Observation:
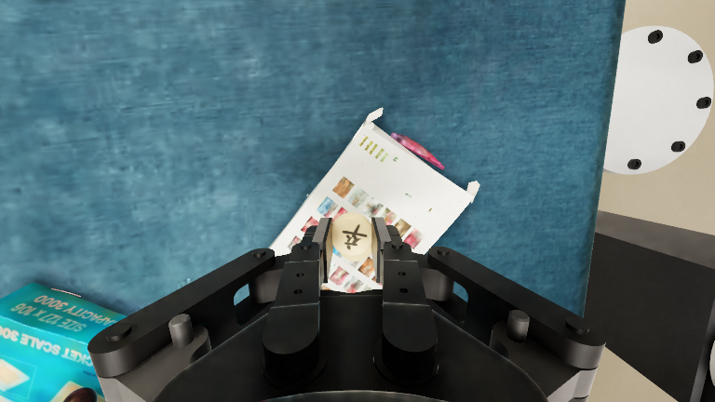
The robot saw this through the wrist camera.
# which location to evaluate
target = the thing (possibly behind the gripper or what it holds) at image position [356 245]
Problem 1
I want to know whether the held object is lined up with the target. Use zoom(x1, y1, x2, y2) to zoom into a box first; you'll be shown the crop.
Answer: zoom(290, 170, 420, 300)
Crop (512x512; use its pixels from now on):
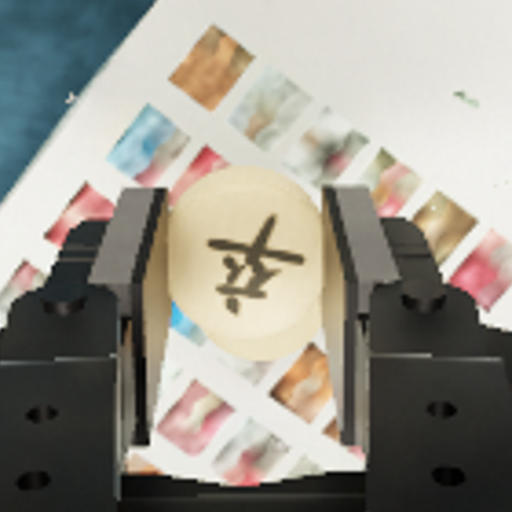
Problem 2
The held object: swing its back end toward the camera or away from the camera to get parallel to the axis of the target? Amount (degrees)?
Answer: Toward, 4.9°
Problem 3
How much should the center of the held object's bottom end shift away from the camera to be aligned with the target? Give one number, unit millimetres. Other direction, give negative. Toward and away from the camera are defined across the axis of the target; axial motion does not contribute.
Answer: 17
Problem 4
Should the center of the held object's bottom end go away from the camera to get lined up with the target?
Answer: Yes
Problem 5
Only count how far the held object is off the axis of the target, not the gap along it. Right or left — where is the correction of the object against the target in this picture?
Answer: Right
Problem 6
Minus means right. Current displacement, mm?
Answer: 2 mm
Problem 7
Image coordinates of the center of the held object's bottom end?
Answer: (245, 240)
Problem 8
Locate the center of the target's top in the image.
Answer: (261, 297)
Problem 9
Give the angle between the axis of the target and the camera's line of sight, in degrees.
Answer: 18.9°
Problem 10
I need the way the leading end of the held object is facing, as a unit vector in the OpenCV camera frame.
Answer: [-0.02, -0.25, 0.97]
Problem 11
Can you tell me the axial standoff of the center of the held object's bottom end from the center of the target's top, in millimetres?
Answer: 22 mm
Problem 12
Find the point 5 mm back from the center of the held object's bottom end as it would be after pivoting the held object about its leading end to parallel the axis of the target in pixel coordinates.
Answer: (245, 249)
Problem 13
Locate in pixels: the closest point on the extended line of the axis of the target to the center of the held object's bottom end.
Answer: (262, 341)
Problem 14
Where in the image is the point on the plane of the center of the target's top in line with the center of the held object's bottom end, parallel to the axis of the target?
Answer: (246, 206)
